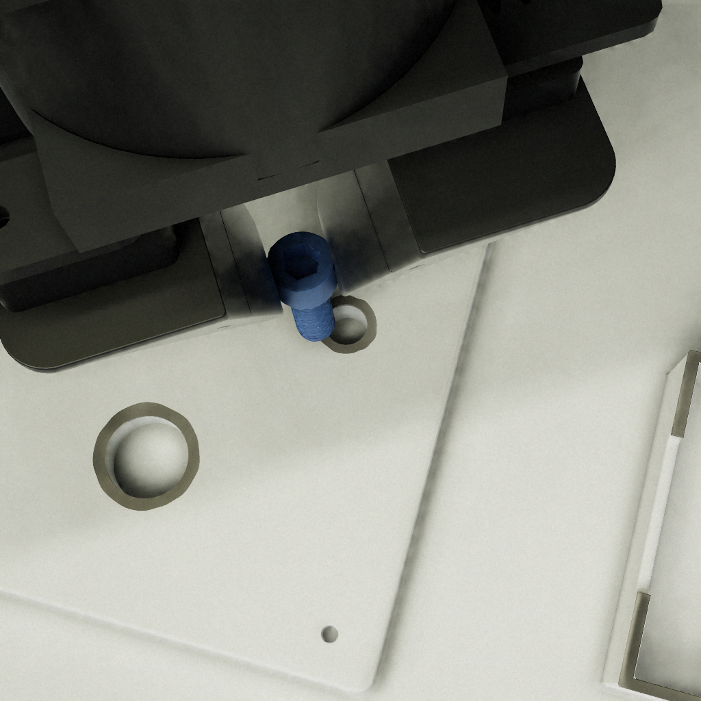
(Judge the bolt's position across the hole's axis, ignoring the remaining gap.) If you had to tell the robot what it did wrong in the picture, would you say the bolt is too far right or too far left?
I'd say it's too far left.

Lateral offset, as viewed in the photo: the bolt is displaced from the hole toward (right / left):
Left

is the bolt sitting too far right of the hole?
no

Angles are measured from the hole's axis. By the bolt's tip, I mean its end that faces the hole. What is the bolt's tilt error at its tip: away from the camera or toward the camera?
The tip is off by 8° toward the camera.
